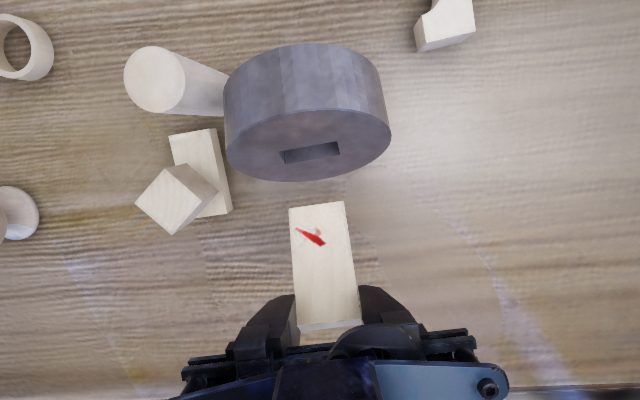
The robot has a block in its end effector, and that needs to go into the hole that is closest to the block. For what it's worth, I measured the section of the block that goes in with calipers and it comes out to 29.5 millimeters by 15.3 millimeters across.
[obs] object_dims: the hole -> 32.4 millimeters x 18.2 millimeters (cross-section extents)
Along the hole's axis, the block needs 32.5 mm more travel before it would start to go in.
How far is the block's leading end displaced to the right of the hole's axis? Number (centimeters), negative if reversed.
-0.02
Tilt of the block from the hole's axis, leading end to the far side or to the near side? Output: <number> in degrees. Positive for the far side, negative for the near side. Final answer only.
12
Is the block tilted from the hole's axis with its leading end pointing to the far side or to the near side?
far side
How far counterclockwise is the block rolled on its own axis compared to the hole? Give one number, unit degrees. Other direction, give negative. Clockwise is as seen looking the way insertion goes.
-5
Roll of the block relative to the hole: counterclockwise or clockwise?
clockwise
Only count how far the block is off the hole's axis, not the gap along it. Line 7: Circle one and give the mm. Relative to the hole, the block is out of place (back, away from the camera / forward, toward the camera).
Back, away from the camera, 3.2 mm
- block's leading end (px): (317, 210)
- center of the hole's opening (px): (310, 153)
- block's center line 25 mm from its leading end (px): (322, 253)
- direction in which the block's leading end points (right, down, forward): [-0.11, -0.87, 0.49]
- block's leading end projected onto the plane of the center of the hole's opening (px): (309, 155)
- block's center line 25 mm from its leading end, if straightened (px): (322, 256)
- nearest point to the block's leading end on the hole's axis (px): (317, 208)
